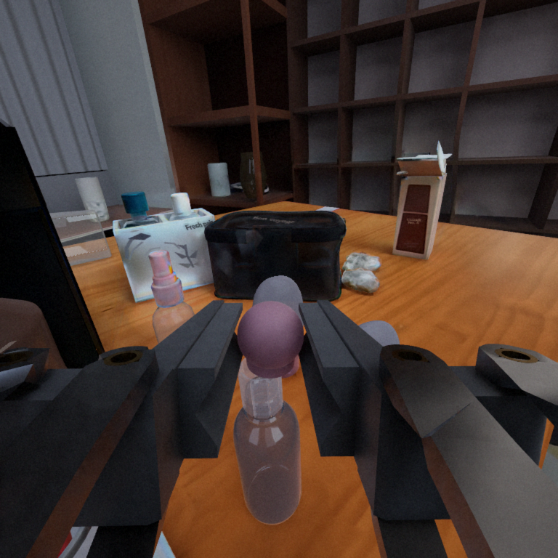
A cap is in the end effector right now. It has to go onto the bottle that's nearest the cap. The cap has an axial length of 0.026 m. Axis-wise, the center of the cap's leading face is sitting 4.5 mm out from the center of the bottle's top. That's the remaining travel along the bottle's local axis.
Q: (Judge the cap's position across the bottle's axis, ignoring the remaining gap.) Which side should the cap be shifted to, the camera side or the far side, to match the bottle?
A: The far side, 3 mm.
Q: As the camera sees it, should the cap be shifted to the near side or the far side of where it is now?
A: the far side
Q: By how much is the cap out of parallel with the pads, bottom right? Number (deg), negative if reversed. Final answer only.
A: 0
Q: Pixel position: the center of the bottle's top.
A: (259, 365)
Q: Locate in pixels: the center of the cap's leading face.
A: (270, 361)
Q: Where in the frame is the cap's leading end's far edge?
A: (268, 345)
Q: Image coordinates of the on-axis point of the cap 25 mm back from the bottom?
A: (270, 307)
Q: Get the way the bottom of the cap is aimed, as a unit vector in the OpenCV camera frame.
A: [-0.01, 0.91, 0.41]
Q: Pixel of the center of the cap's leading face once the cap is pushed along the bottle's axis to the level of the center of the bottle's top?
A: (271, 369)
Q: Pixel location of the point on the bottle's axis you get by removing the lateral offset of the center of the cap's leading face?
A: (258, 357)
